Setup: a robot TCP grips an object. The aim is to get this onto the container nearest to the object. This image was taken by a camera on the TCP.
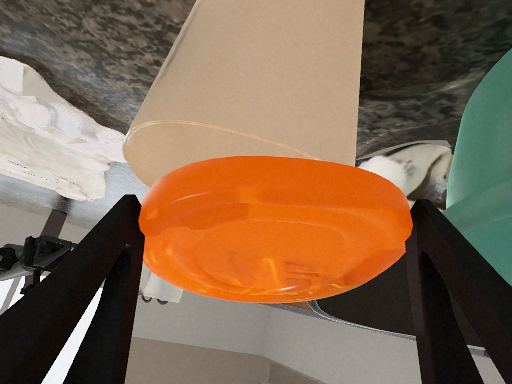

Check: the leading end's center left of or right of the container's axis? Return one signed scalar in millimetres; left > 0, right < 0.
-18.5
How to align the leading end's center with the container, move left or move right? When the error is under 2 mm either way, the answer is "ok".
left
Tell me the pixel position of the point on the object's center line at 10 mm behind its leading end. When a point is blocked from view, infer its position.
(261, 269)
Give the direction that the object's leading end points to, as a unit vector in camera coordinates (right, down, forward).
[0.04, -0.86, 0.50]
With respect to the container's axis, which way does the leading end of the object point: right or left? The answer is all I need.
left
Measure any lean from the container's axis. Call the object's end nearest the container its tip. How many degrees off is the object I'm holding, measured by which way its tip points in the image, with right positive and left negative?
-10°
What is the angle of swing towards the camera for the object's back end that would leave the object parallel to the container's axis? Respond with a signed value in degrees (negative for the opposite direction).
-13
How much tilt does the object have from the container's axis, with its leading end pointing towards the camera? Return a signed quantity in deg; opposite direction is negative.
-13
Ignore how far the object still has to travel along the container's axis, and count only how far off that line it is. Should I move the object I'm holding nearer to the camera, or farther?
I should move it nearer.
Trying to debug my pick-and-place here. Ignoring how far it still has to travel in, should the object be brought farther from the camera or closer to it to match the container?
Closer
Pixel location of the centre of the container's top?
(231, 195)
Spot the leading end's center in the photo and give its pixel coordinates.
(262, 246)
